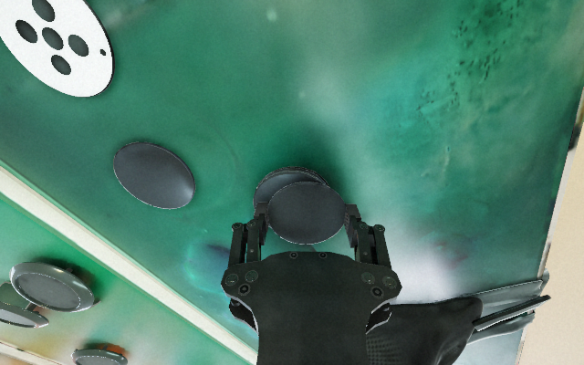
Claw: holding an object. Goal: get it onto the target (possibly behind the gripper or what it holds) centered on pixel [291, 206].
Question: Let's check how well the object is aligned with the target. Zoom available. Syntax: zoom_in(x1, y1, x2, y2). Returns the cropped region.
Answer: zoom_in(200, 90, 390, 280)
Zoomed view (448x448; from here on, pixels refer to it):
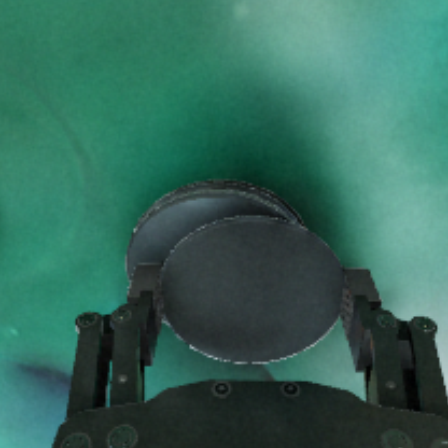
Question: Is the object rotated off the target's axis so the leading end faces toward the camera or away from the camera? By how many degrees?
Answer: away, 1.2 deg
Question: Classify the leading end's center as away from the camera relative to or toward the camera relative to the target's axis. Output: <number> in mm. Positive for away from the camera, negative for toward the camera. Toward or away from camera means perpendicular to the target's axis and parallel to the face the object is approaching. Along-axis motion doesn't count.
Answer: 4.9
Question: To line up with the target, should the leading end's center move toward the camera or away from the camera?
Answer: toward
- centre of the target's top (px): [216, 274]
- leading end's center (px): [251, 293]
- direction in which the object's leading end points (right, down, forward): [0.03, -0.53, 0.85]
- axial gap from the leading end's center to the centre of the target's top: 4.1 mm
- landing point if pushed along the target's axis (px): [251, 285]
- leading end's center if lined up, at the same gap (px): [216, 282]
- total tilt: 1.3 deg
